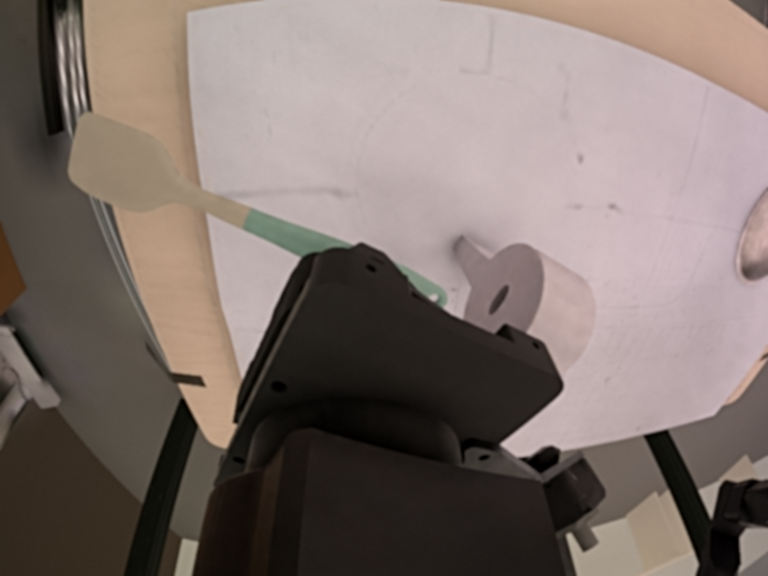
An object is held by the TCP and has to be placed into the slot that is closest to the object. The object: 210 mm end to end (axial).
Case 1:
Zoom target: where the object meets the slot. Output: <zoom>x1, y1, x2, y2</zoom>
<zoom>390, 250, 520, 380</zoom>
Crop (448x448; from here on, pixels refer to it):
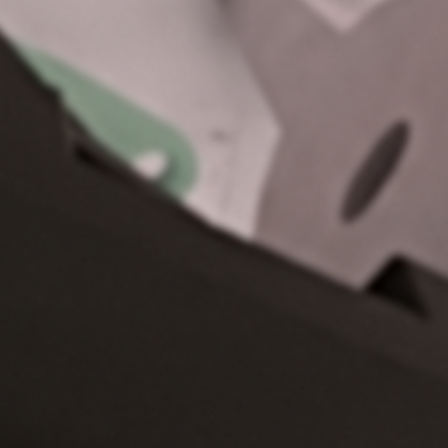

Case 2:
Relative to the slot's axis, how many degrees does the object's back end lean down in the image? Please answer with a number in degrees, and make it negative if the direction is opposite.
-1

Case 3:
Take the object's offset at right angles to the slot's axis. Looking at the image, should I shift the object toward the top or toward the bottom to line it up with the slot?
Shift it toward the top of the image.

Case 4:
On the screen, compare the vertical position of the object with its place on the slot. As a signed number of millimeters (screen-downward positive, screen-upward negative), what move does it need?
-13 mm
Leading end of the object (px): (193, 185)
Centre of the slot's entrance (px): (374, 172)
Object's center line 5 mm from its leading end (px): (165, 173)
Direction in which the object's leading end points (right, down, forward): [0.88, 0.37, 0.29]
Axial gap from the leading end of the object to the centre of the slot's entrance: 29 mm
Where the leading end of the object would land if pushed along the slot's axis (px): (343, 248)
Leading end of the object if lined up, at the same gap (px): (226, 104)
